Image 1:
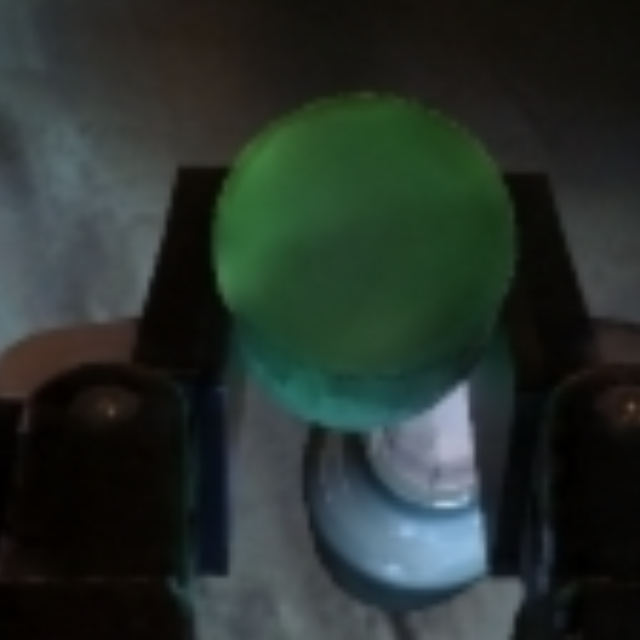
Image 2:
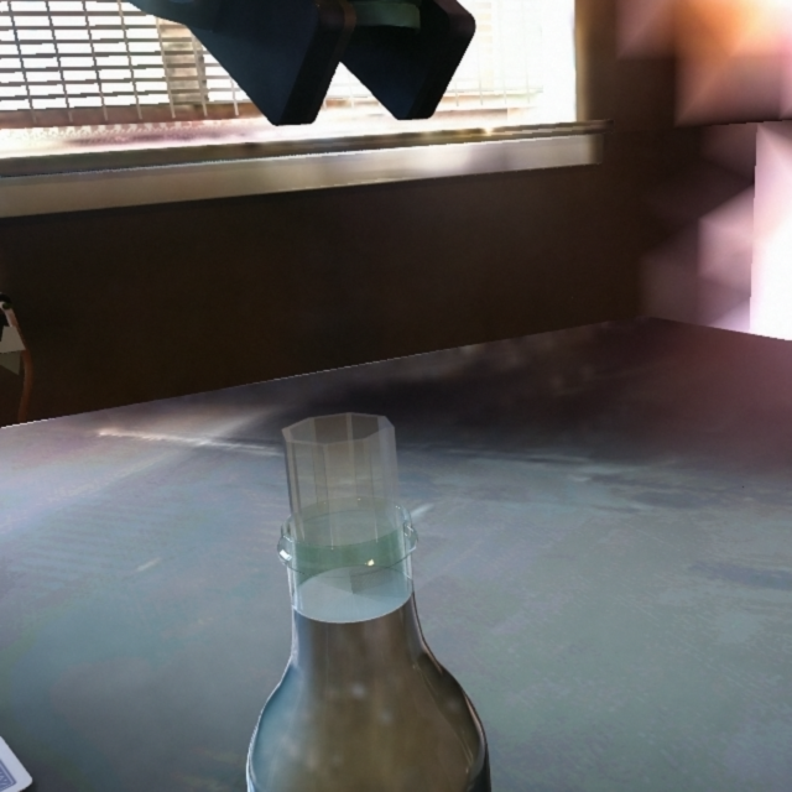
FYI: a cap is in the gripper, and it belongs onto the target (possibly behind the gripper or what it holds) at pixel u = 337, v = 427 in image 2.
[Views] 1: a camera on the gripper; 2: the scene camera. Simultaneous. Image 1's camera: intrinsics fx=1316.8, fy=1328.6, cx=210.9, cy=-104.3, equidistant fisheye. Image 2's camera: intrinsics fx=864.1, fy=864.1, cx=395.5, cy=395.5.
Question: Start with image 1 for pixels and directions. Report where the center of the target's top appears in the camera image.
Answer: (453, 402)

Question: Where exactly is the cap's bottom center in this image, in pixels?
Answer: (359, 304)

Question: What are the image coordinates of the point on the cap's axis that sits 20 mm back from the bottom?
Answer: (365, 240)

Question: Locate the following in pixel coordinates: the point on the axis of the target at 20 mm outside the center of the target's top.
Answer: (465, 371)

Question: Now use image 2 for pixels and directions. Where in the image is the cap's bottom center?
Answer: (349, 37)

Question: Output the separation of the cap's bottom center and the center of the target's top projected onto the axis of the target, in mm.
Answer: 66.6 mm

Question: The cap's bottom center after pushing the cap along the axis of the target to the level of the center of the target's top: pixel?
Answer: (379, 405)

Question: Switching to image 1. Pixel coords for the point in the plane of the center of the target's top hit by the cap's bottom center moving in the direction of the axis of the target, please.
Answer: (351, 428)

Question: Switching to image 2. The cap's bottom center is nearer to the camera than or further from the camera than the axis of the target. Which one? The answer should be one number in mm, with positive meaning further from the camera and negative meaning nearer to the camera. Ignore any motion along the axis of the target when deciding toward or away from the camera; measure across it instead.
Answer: 12.8

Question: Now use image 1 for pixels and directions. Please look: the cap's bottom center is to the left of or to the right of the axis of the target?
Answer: Left

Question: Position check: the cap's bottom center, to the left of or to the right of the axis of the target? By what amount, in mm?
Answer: Left, 14.8 mm

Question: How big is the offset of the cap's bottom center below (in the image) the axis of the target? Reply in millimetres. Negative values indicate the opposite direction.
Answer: 3.1
